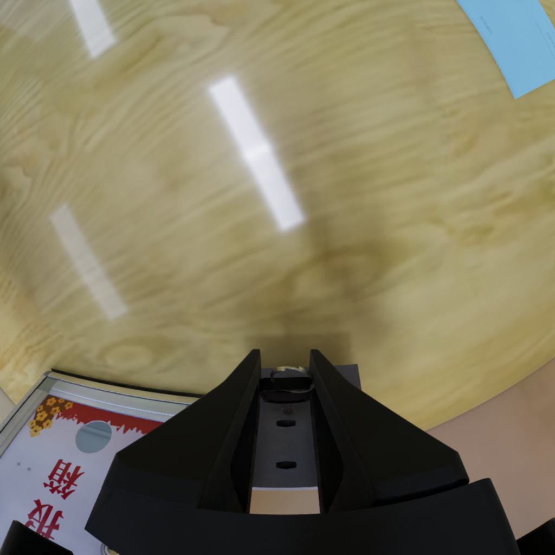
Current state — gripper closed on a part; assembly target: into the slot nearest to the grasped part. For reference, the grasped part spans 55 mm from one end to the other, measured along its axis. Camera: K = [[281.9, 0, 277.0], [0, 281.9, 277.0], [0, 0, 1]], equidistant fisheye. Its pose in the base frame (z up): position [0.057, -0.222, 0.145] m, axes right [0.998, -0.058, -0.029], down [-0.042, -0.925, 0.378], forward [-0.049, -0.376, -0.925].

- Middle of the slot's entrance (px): [286, 423]
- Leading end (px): [288, 413]
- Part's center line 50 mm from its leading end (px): [284, 376]
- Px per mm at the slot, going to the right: 2.0
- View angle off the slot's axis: 16.0°
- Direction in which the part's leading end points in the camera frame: [0.06, 0.69, 0.72]
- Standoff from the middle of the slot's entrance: 2 mm
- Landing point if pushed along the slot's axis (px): [288, 414]

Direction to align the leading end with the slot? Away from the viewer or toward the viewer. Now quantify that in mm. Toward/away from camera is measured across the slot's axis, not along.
Toward, 5 mm

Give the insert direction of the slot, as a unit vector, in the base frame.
[0.00, -0.92, -0.38]

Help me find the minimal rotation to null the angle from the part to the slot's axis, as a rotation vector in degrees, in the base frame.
[-2, 0, 0]

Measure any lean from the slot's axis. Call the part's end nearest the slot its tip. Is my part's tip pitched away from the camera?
Yes.

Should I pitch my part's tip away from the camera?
No.
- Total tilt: 2.0°
